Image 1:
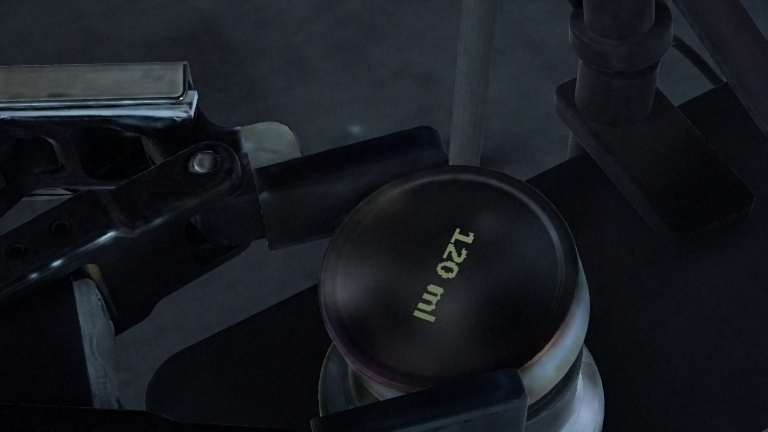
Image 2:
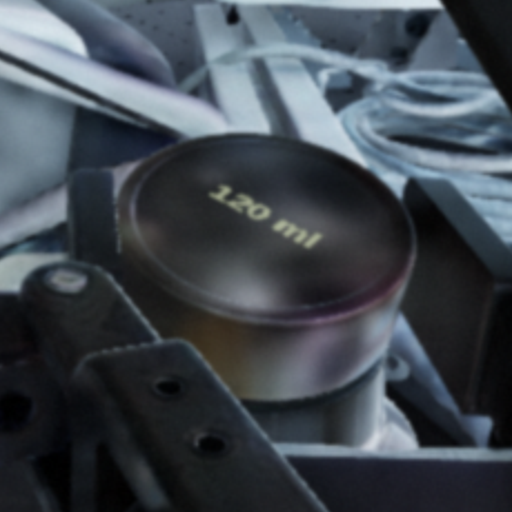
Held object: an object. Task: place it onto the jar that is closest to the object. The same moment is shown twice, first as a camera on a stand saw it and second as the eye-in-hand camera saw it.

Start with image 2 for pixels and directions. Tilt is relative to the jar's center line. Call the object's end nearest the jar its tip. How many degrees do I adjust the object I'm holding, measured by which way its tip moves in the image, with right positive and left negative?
8°
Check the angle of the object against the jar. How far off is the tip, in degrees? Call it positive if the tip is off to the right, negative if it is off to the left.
-8°
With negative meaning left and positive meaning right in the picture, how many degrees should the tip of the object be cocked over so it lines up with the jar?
8°
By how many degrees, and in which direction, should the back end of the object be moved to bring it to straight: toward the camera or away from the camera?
15°, away from the camera
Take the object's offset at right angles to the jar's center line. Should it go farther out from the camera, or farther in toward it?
Farther out from the camera, 1 mm.
